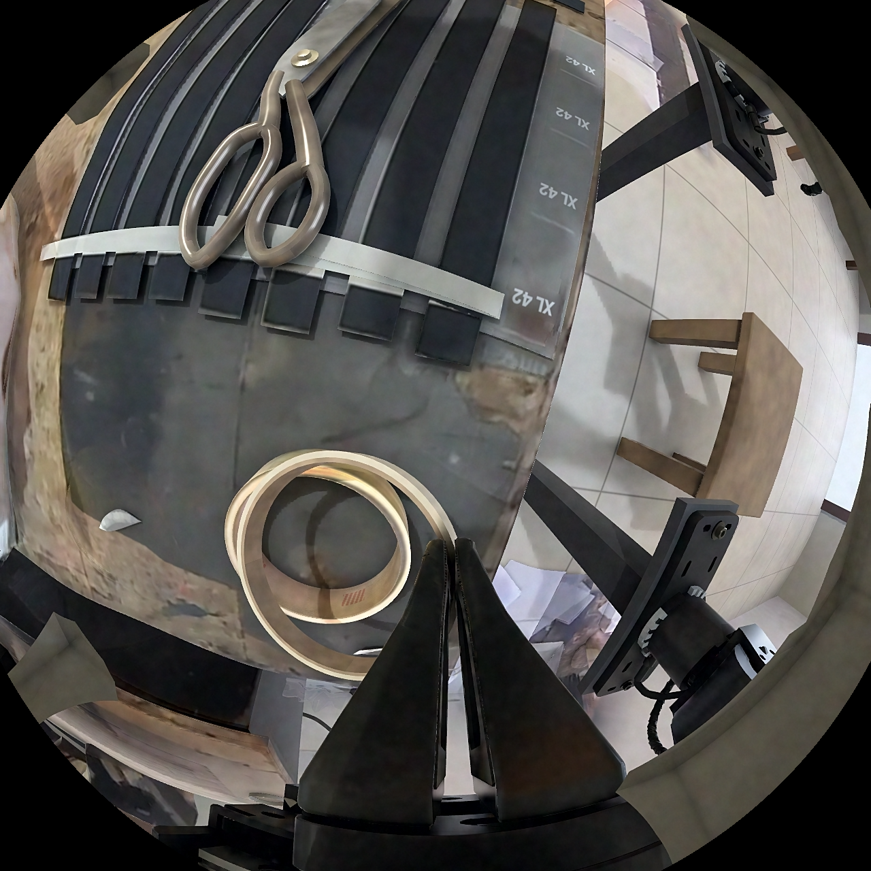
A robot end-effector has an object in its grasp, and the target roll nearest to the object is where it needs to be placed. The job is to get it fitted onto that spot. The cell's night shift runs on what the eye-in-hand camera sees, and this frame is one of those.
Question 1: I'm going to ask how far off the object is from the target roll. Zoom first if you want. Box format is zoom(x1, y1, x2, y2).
zoom(50, 310, 510, 770)
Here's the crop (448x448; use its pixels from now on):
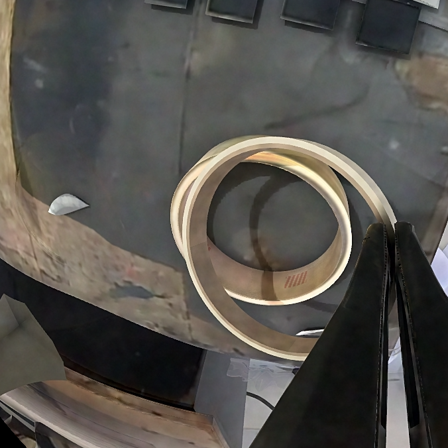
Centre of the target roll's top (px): (256, 240)
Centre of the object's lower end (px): (288, 250)
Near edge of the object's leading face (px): (329, 147)
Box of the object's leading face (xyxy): [199, 138, 401, 345]
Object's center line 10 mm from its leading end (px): (278, 258)
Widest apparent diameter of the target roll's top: 188 px
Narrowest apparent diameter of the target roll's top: 148 px
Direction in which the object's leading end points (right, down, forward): [0.14, 0.08, 0.99]
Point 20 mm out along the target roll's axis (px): (248, 267)
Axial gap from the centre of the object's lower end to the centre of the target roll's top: 25.3 mm
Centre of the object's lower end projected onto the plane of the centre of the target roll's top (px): (294, 217)
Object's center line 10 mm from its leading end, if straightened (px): (286, 266)
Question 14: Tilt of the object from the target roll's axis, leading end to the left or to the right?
Right
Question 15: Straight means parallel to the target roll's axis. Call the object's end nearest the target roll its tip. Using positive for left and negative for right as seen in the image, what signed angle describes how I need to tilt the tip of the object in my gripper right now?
21°
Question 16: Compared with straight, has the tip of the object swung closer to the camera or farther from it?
farther
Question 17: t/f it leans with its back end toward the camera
true
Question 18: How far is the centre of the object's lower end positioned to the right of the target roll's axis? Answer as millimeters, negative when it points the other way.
14.3
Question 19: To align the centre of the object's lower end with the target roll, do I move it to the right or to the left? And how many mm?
Left, 14.3 mm
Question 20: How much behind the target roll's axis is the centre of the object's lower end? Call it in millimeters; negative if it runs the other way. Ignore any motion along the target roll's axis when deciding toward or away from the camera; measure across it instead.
-19.1
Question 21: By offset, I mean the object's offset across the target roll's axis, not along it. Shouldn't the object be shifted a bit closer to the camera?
No
